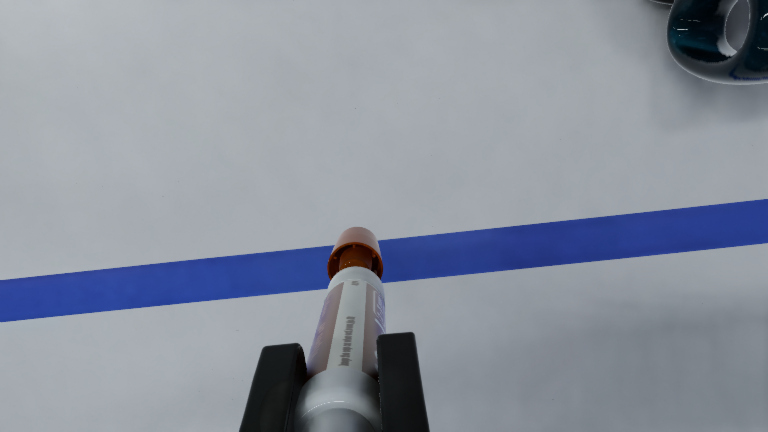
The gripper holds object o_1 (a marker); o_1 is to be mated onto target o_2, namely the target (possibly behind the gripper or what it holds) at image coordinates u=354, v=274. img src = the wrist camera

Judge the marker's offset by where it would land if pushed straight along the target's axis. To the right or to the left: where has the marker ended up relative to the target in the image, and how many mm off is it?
To the right, 1.2 mm
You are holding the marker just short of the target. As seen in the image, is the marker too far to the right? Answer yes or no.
Yes
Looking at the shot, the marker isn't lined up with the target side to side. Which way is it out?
Right
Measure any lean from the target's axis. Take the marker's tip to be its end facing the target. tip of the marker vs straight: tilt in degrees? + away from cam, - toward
+8°
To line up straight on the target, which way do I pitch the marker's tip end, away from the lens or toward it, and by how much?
Toward the lens, 8°
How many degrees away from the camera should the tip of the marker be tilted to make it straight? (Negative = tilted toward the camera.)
-8°
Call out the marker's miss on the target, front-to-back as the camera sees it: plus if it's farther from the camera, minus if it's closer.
+3.7 mm
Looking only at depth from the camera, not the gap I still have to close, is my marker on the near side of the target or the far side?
It's on the far side.
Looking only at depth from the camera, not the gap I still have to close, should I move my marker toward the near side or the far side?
Toward the near side.
